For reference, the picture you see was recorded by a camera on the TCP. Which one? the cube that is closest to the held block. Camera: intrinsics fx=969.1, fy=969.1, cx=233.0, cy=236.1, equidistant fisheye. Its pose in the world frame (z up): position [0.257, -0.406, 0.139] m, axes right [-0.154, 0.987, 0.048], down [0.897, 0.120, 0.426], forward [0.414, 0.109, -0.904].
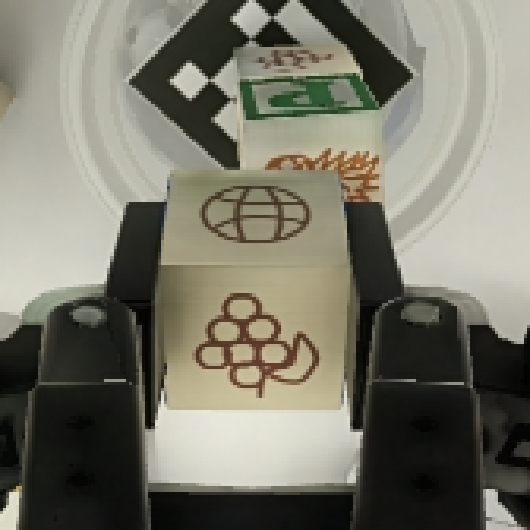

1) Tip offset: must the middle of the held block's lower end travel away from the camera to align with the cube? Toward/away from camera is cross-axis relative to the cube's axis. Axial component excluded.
yes

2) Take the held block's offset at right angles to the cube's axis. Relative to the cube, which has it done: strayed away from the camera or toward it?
toward

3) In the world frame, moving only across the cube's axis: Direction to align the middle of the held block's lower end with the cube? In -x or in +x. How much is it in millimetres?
-x, 1 mm

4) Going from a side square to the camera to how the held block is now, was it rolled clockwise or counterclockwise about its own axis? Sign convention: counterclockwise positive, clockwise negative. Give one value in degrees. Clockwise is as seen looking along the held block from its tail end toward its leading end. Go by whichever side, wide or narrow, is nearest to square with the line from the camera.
-1

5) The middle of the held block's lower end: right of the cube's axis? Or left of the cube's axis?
left

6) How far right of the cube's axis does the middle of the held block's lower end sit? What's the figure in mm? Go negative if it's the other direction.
-15

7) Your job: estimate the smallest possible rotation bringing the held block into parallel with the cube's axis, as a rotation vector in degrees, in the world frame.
[-2, -8, 0]

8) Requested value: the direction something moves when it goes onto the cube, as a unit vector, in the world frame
[0.00, 0.00, -1.00]

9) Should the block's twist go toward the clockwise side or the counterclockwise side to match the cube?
counterclockwise

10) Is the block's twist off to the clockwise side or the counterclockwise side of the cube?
clockwise

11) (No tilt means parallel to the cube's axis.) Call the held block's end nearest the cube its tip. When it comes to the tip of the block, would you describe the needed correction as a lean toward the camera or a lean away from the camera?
Away

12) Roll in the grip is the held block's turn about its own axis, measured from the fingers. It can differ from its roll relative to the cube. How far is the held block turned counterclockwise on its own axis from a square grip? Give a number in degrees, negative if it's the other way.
0

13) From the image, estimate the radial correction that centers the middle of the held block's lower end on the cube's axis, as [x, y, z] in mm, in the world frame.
[-0.8, 15.5, 0.0]
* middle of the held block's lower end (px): (254,239)
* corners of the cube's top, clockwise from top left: (241,119), (384,108), (385,237), (250,249)
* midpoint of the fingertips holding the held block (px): (255,252)
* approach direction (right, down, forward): [-0.05, -0.43, 0.90]
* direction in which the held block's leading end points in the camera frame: [0.01, -0.55, 0.84]
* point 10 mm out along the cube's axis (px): (322,198)
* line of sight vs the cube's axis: 23°
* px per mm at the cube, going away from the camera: 4.3
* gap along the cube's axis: 32 mm
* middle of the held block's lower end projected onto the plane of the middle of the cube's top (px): (243,174)
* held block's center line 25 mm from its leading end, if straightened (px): (264,307)
